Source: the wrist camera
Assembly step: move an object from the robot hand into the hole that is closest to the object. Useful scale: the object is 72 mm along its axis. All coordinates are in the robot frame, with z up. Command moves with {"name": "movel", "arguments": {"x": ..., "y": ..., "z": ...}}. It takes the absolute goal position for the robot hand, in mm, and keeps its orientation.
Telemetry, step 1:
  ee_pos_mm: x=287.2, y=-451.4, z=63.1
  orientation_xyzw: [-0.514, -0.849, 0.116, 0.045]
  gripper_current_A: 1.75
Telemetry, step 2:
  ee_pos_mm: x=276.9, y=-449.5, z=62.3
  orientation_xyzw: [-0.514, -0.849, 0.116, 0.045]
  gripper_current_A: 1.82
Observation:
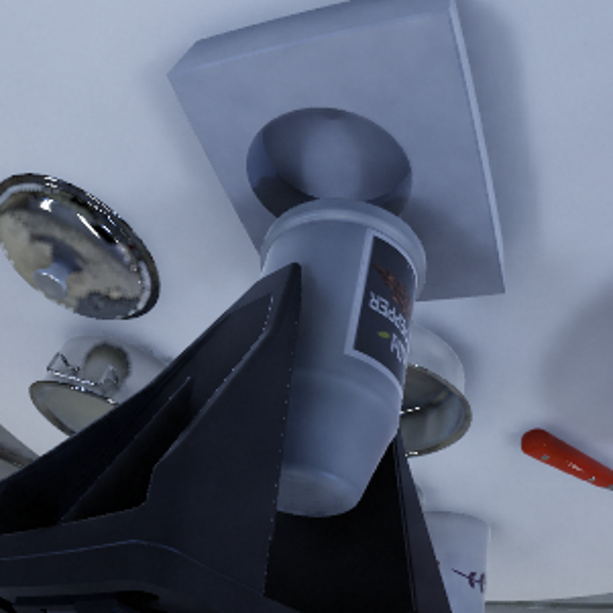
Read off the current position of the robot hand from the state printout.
x=276.9, y=-449.5, z=62.3
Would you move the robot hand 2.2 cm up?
{"name": "movel", "arguments": {"x": 276.9, "y": -449.5, "z": 84.3}}
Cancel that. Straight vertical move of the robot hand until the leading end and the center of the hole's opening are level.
{"name": "movel", "arguments": {"x": 276.9, "y": -449.5, "z": 47.6}}
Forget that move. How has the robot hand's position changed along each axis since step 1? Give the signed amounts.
x=-10.3, y=1.9, z=-0.8
